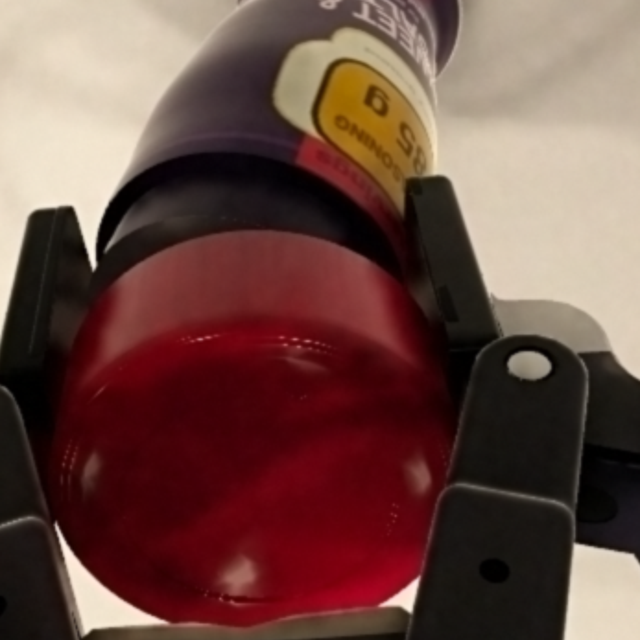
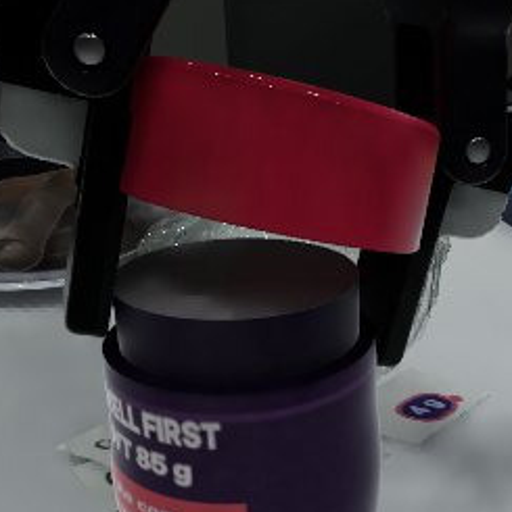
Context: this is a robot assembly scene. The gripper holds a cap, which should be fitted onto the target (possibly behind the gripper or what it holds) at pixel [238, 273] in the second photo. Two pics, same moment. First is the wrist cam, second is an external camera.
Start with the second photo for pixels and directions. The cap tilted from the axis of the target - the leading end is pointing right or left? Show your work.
Leading end at (273, 218)
20 mm back along its center line: (294, 99)
If it were straight, that would be at (267, 96)
The difference has a component of 28.6 px right
At about 6.24 px/mm, that's 28.6 / 6.24 = 4.6 mm
Its back end leans asin(4.6 / 20) = 13° that way, so its leading end points left
So: Left

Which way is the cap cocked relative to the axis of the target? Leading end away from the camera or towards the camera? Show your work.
If it were straight, the cap would be seen about 74° from end-on
It's seen about 85° from end-on
Its back end leans 85 - 74 = 11° away from the camera, so its leading end points towards the camera
So: Towards

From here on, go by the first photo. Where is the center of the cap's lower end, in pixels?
(255, 393)

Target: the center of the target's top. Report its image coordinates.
(226, 336)

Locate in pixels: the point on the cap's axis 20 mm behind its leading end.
(258, 495)

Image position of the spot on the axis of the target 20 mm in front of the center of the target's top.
(188, 439)

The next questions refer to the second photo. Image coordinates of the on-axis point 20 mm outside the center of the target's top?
(230, 157)

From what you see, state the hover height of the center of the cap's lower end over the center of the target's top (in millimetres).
9.6 mm

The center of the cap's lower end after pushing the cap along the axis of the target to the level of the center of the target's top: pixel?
(275, 271)

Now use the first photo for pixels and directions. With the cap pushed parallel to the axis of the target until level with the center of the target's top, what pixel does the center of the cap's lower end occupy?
(270, 346)

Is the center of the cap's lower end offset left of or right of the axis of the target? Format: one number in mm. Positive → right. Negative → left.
6.3

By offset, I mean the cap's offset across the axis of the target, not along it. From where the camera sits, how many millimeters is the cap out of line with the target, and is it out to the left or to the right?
6.3 mm, to the right
